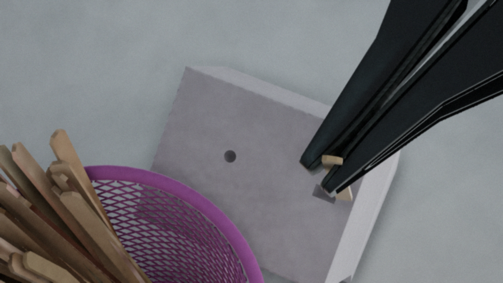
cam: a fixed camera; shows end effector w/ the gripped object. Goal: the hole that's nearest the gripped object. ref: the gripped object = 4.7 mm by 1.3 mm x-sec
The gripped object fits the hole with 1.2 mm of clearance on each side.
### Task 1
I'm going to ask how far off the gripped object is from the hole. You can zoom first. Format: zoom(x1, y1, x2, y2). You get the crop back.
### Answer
zoom(290, 150, 400, 260)
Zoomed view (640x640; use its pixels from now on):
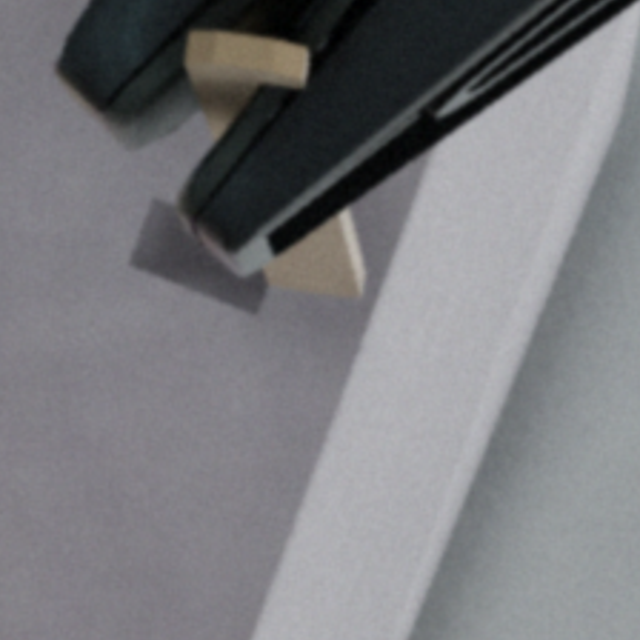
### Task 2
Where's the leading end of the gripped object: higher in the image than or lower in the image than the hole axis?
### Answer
Lower
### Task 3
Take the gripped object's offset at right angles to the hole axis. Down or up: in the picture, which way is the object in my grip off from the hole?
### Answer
down
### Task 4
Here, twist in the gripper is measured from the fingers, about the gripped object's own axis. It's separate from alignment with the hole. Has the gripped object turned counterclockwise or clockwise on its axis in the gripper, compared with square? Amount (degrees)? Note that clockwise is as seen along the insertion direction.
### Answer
Counterclockwise, 35 degrees
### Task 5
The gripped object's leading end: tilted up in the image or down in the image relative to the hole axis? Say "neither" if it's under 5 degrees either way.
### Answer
Down
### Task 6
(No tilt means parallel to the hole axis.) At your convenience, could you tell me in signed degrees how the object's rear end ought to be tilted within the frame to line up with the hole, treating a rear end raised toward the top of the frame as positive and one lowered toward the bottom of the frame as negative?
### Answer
-9°
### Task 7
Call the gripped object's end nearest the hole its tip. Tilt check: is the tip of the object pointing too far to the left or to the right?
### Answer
left
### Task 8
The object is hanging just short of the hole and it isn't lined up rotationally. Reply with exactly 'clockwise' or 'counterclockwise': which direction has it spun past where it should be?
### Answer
counterclockwise
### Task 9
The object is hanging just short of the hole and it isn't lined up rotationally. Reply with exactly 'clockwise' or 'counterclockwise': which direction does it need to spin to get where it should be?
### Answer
clockwise
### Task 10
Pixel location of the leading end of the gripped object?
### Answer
(317, 280)
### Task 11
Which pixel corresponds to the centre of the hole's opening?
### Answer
(205, 256)
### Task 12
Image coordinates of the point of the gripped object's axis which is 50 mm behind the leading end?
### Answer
(288, 188)
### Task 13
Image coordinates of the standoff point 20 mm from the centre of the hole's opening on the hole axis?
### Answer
(122, 284)
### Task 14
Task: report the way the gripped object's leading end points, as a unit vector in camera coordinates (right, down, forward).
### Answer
[0.08, 0.12, 0.99]
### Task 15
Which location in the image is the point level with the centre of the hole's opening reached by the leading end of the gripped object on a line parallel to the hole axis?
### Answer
(338, 272)
